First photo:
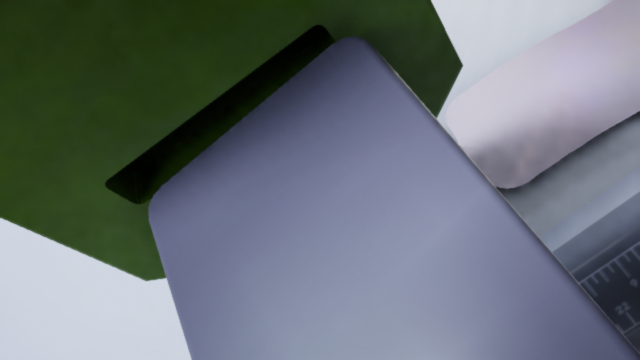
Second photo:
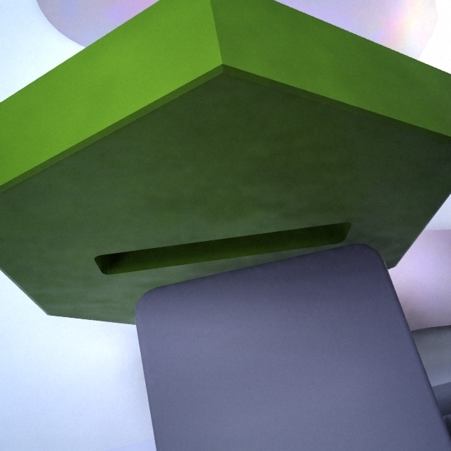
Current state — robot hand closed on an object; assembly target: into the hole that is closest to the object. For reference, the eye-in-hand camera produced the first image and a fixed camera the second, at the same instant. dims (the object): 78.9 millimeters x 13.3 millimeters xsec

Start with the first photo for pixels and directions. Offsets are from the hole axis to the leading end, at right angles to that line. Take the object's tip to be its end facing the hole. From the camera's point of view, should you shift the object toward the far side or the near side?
The far side
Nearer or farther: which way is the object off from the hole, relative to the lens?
Nearer
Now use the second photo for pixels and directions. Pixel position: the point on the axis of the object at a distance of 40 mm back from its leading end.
(289, 397)
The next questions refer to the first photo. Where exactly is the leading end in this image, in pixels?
(254, 125)
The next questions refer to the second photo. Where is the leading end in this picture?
(254, 269)
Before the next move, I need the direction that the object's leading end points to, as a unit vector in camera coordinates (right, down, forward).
[-0.23, -0.90, 0.38]
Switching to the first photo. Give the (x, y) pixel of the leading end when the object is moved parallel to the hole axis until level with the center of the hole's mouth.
(248, 109)
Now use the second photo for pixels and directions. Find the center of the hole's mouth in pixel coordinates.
(225, 249)
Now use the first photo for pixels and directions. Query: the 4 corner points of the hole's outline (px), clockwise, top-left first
(100, 184), (320, 21), (347, 57), (139, 206)
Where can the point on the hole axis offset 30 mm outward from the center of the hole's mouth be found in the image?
(244, 195)
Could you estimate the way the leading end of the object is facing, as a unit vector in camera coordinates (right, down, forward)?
[-0.41, -0.69, 0.60]
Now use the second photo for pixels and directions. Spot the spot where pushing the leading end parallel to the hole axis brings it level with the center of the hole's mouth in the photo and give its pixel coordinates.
(251, 248)
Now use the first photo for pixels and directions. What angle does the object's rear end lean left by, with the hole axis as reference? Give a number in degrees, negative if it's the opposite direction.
-6
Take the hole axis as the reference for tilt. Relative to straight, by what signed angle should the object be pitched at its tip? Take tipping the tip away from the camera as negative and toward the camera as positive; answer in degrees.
-2°
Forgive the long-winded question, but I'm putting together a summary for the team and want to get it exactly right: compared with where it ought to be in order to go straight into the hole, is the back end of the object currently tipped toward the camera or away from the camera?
Away
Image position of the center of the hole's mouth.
(221, 122)
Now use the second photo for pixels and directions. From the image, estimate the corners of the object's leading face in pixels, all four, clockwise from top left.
(141, 288), (366, 238), (356, 252), (147, 299)
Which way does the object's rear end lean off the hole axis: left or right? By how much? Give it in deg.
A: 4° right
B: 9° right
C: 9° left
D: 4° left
A
